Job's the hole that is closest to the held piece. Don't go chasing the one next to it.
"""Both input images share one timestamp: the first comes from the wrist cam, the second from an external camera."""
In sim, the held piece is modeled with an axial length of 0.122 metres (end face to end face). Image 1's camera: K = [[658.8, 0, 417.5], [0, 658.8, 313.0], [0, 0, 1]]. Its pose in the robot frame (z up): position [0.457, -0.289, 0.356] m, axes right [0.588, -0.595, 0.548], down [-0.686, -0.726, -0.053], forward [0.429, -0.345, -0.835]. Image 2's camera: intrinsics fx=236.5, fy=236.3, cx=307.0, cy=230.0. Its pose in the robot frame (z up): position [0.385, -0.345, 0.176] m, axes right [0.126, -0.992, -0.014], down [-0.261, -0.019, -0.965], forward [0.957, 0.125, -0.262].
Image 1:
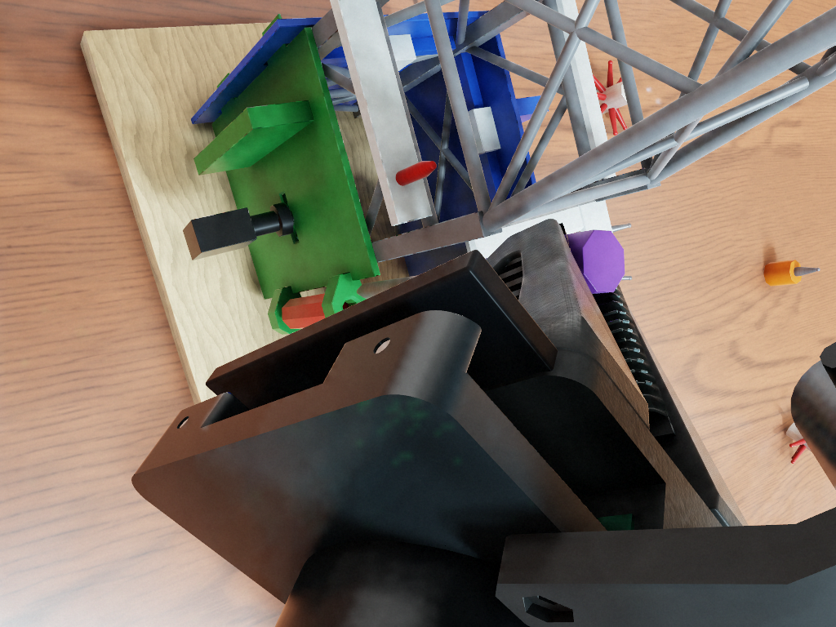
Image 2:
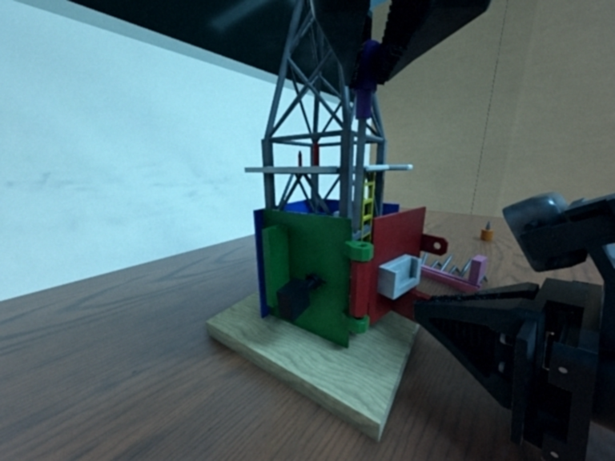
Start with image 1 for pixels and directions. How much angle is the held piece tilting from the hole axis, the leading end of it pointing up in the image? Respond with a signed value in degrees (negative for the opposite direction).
1
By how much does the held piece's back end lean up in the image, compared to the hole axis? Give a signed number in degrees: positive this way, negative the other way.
-1
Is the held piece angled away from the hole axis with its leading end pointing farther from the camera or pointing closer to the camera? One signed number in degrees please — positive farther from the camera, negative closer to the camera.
-1
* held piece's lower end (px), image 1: [358, 291]
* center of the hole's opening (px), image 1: [351, 307]
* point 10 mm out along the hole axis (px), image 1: [363, 305]
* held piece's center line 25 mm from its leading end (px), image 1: [392, 287]
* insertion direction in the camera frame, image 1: [-0.55, 0.05, 0.83]
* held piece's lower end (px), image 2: [355, 233]
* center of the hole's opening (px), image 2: [361, 244]
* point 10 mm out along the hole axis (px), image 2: [361, 232]
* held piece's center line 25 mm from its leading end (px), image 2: [357, 200]
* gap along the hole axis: 0.0078 m
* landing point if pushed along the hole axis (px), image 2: [354, 243]
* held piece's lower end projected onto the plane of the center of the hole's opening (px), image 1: [349, 293]
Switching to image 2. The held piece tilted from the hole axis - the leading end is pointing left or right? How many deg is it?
1° left
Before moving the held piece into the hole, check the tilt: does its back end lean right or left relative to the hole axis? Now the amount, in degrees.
1° right
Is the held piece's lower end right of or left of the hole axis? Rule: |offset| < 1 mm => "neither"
left
